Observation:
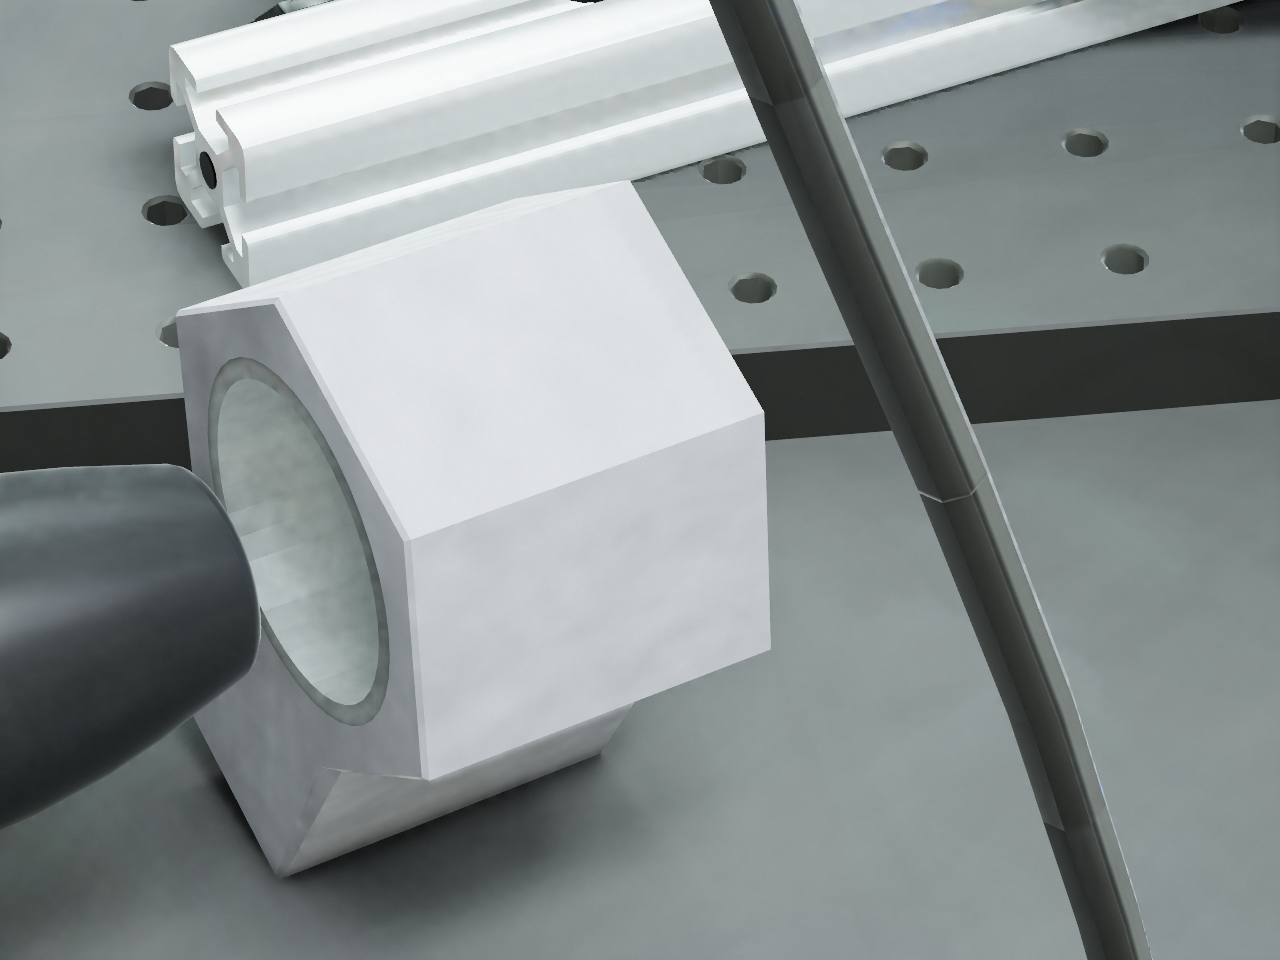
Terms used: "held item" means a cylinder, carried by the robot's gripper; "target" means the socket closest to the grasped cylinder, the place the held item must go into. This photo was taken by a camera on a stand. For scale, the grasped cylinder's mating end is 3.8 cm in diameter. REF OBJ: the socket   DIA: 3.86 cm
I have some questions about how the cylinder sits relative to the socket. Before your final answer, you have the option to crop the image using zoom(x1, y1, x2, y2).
zoom(20, 250, 670, 900)
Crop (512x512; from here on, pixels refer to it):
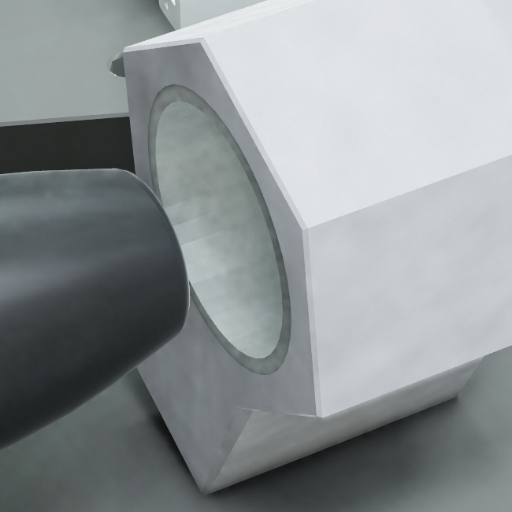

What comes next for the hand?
It's lined up and straight, so guide it straight in.
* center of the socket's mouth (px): (217, 230)
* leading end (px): (153, 250)
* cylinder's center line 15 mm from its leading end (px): (58, 284)
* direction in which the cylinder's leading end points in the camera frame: [0.85, -0.31, 0.43]
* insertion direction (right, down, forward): [0.86, -0.31, 0.41]

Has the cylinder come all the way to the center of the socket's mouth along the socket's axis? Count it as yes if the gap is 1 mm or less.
no
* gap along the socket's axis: 10.1 mm
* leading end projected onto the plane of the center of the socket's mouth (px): (216, 227)
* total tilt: 2°
